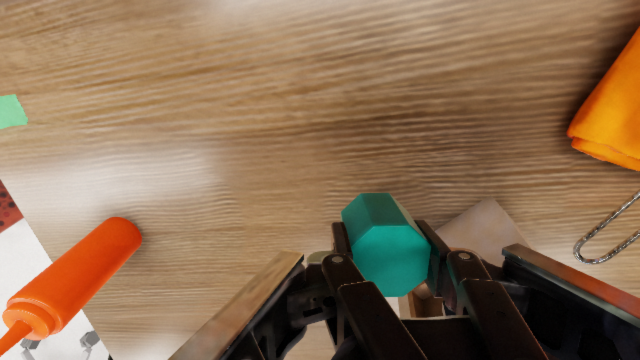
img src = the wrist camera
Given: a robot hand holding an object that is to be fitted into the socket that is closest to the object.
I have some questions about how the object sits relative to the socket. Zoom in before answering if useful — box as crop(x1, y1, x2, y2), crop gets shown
crop(290, 90, 560, 360)
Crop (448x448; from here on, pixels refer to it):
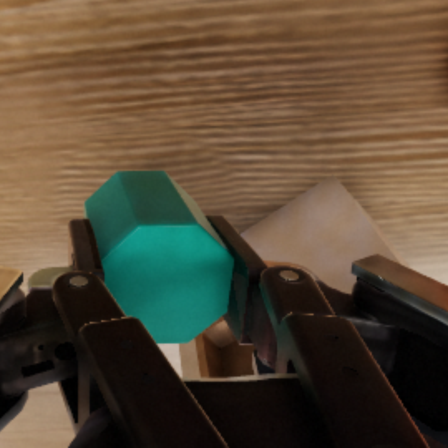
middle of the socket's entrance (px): [258, 353]
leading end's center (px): [189, 286]
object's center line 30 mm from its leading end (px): [124, 227]
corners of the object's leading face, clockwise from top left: [154, 270], [193, 237], [235, 307], [184, 347]
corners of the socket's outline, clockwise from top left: [201, 333], [292, 280], [335, 381], [219, 436]
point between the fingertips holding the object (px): [144, 242]
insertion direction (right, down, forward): [0.71, 0.68, 0.21]
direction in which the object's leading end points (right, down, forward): [0.71, 0.66, 0.23]
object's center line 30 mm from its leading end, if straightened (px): [125, 225]
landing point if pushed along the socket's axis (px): [262, 356]
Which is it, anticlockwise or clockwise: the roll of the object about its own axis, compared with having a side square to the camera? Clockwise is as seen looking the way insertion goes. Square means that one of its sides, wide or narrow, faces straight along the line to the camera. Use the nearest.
clockwise
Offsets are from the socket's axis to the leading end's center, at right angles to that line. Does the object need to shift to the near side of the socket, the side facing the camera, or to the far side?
far
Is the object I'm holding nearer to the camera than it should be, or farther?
It's nearer than it should be.
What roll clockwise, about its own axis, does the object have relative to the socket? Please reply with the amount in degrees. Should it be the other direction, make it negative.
-11
